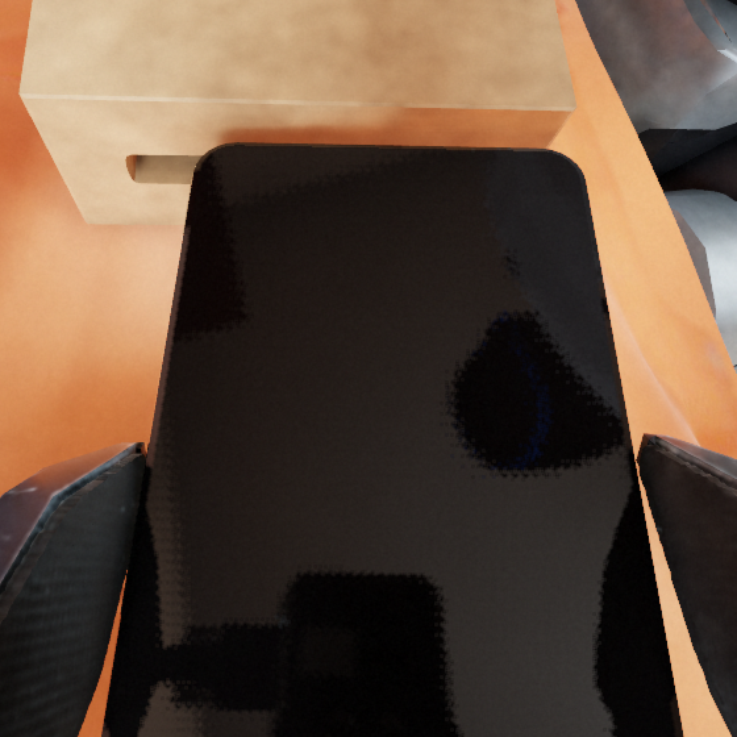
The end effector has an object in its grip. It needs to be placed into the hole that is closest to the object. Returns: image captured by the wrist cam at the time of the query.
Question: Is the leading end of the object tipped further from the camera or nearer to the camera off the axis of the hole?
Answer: Further

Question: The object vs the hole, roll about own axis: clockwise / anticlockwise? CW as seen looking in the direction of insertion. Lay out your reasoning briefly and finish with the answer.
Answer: Across its leading end, its midline runs from (216, 152) to (558, 159)
Matched to the hole, that would run from (214, 139) to (552, 170)
So it's rolled about 6° anticlockwise
Final answer: Anticlockwise

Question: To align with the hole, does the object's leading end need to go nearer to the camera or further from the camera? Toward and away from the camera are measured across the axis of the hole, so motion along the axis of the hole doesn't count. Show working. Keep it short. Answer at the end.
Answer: Leading end at (385, 155), hole at (301, 171)
Gap along the axis ≈ 8.1 mm
Pushed straight in, it lands at (382, 120)
Its miss has a component of 45.2 px nearer to the camera
Scale that way ≈ 2.8 px/mm
Offset = 45.2 / 2.8 = 16.1 mm
Final answer: Further

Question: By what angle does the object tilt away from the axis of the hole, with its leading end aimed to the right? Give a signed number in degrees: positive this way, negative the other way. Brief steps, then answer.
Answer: Leading end at (385, 155)
50 mm back along its center line: (386, 401)
If it were straight, that would be at (407, 410)
The difference has a component of 22.8 px to the left
At about 6.15 px/mm, that's 22.8 / 6.15 = 3.7 mm
Its back end leans asin(3.7 / 50) = 4° that way, so its leading end points to the right
Final answer: 4

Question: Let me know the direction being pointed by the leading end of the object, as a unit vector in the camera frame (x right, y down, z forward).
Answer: [0.05, -0.90, 0.44]

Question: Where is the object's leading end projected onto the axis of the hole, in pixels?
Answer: (302, 203)
